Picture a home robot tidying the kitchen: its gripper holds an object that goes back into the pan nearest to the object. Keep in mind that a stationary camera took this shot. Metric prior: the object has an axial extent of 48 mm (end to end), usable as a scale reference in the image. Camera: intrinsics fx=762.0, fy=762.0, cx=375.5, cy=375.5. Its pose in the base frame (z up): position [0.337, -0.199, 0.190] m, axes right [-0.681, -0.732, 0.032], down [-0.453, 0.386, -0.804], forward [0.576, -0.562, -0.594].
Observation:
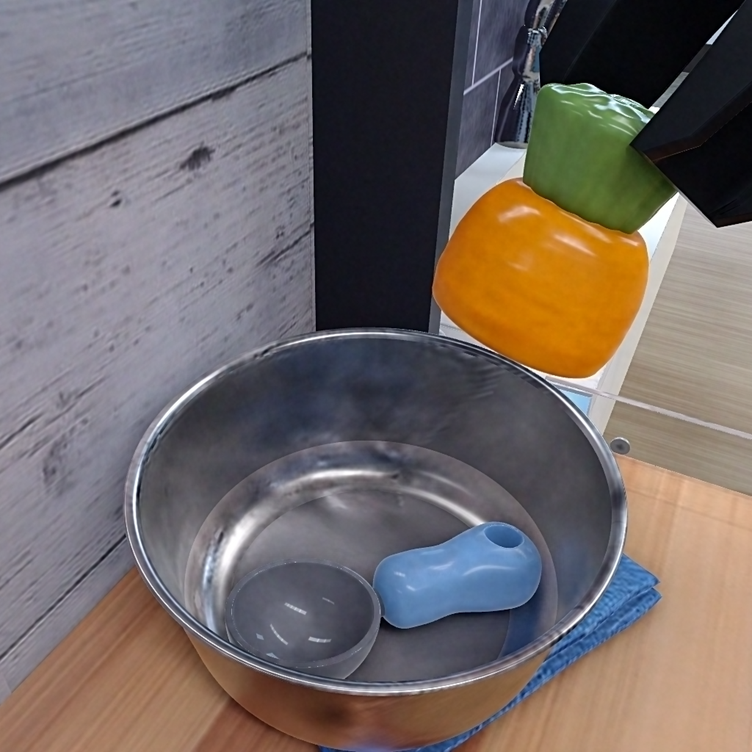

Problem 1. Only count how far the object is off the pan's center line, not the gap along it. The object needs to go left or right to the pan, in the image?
Left

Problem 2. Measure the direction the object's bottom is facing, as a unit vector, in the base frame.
[0.14, 0.36, -0.92]

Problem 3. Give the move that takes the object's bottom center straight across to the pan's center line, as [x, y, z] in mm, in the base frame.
[19.1, 16.8, 0.0]

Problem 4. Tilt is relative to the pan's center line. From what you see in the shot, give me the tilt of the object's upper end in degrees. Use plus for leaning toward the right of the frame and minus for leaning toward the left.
19°

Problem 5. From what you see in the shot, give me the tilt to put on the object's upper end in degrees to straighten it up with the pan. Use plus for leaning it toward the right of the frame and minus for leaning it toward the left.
-19°

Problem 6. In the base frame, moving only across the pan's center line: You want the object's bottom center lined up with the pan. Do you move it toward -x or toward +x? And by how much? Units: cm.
+x, 1.9 cm

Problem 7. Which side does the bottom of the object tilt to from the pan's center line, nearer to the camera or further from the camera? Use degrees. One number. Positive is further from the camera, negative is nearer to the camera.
-12

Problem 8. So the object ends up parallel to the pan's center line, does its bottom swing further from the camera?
yes

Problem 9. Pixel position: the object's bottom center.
(510, 334)

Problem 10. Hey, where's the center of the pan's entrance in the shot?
(378, 465)

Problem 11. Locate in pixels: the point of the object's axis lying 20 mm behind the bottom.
(558, 246)

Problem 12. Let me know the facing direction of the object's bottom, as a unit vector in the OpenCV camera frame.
[-0.38, 0.82, 0.43]

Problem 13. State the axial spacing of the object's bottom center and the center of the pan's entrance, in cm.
3.9 cm

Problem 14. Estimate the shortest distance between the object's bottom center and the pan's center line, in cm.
2.5 cm
